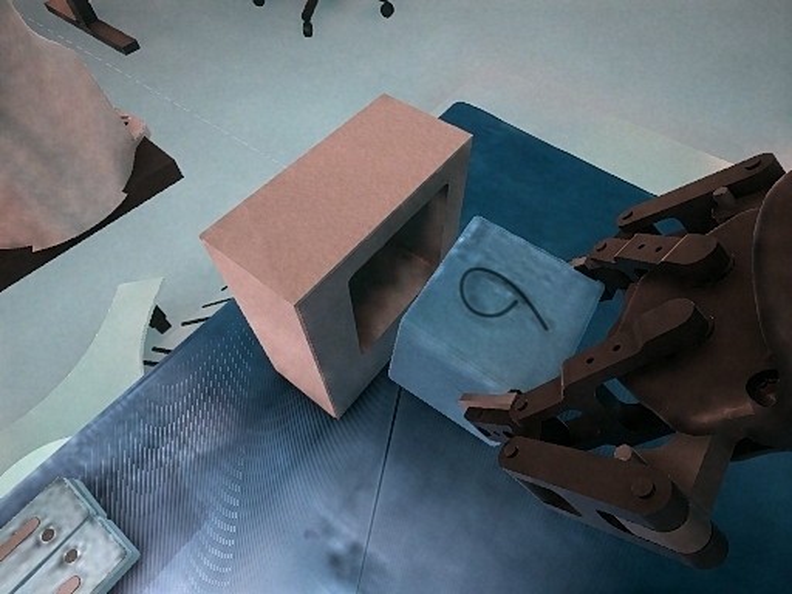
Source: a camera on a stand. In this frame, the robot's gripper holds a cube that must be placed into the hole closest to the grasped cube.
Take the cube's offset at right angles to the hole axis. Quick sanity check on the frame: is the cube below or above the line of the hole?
Below
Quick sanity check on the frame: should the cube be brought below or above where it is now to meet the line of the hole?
Above
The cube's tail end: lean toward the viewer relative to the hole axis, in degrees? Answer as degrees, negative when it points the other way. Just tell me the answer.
-9
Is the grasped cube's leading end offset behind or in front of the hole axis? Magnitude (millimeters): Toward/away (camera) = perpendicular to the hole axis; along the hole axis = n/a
Unclear from this view: somewhere between 1.0 mm behind and 11.0 mm behind. I'd look again from closer, or from another side.
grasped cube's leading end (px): x=428, y=299
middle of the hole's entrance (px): x=402, y=274
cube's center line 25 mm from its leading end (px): x=471, y=325
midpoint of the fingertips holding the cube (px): x=509, y=347
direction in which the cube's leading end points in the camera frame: [-0.84, -0.51, 0.18]
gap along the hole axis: 17.8 mm
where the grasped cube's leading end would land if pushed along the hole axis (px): x=400, y=281
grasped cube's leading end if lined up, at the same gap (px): x=430, y=292
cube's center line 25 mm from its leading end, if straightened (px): x=469, y=326
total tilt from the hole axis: 10°
